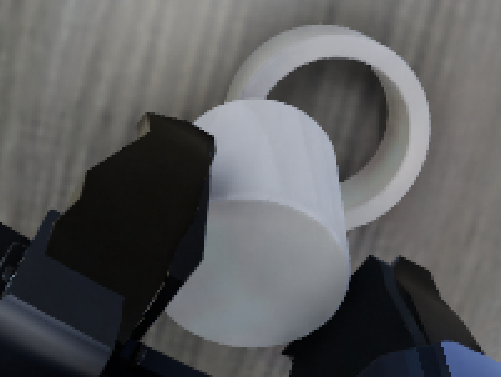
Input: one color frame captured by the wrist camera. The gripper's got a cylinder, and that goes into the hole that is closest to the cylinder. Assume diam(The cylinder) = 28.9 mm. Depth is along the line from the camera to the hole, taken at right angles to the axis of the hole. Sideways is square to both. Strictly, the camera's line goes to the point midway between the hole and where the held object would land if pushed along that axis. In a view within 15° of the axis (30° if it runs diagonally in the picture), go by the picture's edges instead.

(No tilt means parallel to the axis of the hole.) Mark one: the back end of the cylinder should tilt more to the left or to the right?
right

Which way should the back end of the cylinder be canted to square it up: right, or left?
It should be canted right.

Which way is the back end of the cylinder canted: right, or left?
It's canted left.

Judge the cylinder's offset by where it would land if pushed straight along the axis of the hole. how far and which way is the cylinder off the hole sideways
15.5 mm left

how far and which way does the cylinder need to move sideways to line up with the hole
15.5 mm right

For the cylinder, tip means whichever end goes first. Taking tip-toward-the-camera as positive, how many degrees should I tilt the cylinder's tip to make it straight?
-5.7 degrees

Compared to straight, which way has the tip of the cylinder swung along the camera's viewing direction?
Toward the camera
